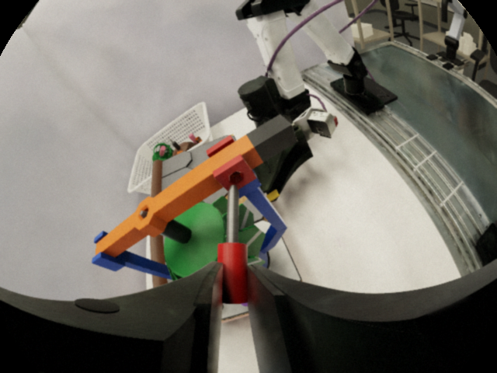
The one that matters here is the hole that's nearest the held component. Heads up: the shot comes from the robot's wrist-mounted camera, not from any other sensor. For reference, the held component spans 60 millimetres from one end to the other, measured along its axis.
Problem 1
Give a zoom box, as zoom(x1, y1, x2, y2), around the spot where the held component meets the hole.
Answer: zoom(180, 160, 280, 260)
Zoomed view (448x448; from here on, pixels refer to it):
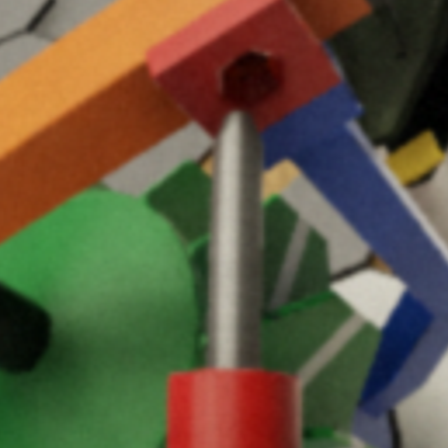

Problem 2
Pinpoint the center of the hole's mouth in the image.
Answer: [250, 80]

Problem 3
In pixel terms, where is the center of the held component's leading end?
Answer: [238, 115]

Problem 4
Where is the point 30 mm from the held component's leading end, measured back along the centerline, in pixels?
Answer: [234, 361]

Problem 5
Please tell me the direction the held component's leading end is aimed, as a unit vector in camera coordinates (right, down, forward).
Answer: [-0.01, -0.90, 0.44]

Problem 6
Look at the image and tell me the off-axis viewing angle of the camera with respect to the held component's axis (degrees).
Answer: 64 degrees

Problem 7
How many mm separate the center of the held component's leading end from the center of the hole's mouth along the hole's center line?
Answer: 2.6 mm

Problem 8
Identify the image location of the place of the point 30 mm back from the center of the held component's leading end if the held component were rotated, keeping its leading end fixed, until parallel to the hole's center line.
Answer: [322, 320]

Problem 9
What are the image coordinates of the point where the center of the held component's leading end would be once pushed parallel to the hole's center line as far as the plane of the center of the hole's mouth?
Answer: [233, 101]

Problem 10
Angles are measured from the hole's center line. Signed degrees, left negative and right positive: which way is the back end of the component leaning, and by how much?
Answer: -21°

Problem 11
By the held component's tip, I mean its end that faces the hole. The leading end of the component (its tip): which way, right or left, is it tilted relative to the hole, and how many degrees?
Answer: Right, 21°

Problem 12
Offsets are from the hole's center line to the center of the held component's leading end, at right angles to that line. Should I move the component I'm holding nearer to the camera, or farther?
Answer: I should move it nearer.

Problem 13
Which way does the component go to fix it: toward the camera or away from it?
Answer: Toward the camera, 2.3 mm.

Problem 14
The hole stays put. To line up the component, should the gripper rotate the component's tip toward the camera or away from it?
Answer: Rotate the tip 13° away from the camera.

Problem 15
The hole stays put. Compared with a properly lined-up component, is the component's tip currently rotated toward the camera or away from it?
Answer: The tip is rotated 13° toward the camera.

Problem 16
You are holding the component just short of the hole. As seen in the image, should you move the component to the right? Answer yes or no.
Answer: Yes

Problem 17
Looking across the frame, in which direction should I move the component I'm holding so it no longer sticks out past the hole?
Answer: To the right.

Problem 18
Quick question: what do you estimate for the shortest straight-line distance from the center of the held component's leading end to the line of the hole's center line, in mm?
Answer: 3.8 mm
